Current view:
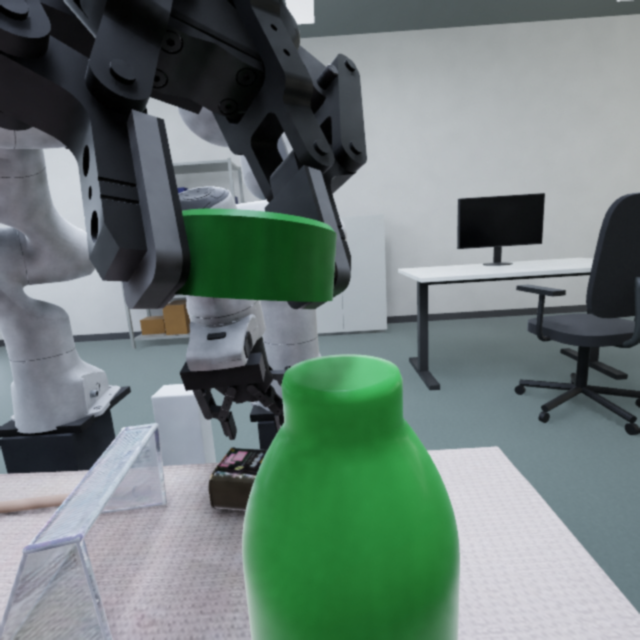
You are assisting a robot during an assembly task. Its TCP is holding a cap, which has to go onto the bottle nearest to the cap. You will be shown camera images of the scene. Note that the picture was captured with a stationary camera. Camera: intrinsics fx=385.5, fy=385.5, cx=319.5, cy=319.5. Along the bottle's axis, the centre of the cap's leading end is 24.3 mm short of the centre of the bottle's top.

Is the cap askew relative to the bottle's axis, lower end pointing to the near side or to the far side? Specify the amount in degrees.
6 degrees to the near side
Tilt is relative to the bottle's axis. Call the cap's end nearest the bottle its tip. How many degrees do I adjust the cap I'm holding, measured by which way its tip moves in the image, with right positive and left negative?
7°
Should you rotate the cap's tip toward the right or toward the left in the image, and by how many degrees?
Toward the right, 7°
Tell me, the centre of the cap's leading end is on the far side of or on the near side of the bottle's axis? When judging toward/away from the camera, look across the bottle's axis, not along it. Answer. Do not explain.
Near side
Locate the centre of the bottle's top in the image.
[341, 371]
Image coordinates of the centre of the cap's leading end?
[252, 295]
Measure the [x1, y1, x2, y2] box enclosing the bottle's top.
[282, 354, 399, 394]
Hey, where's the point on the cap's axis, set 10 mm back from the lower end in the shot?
[254, 254]
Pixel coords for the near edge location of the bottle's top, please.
[349, 394]
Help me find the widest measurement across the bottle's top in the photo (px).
118
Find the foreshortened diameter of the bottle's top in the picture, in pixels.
40
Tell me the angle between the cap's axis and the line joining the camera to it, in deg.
88
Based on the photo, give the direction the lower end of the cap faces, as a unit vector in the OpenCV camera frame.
[-0.06, 0.99, 0.10]
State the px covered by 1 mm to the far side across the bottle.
1.3
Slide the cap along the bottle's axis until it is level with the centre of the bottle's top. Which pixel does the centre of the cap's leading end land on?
[261, 387]
